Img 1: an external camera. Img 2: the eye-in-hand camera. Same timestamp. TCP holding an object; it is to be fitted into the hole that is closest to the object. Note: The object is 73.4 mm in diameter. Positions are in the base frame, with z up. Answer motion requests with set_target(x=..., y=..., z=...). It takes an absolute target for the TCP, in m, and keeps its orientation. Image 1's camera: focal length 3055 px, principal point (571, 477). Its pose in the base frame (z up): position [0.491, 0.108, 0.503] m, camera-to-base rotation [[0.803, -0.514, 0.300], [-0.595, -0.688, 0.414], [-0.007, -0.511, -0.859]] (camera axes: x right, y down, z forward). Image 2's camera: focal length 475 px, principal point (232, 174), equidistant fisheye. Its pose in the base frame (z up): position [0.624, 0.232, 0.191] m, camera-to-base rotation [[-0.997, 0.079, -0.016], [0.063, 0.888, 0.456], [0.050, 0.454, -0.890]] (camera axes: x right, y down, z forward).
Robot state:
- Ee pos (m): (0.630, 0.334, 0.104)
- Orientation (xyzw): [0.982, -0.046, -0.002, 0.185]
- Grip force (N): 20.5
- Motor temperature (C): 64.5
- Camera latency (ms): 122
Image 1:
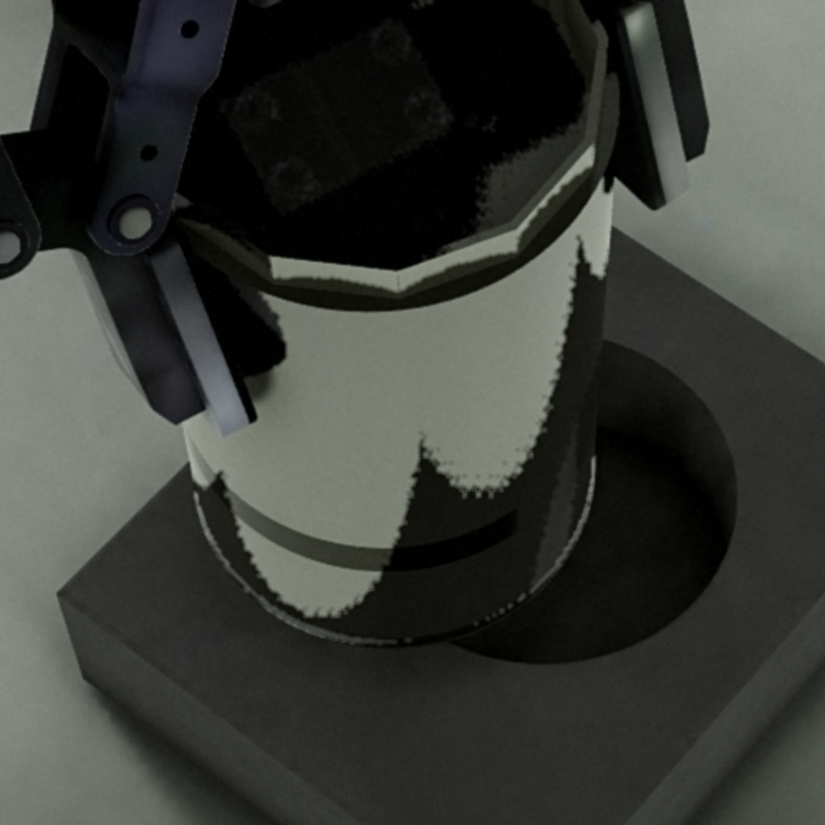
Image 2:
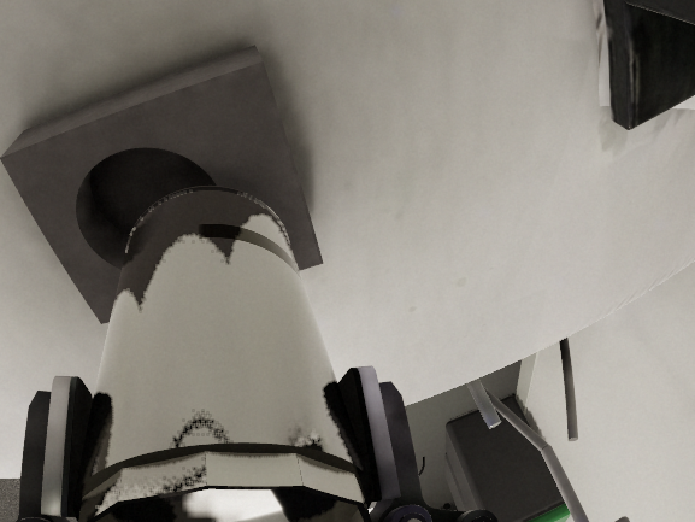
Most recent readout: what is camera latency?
122 ms

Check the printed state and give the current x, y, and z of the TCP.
(0.630, 0.334, 0.104)
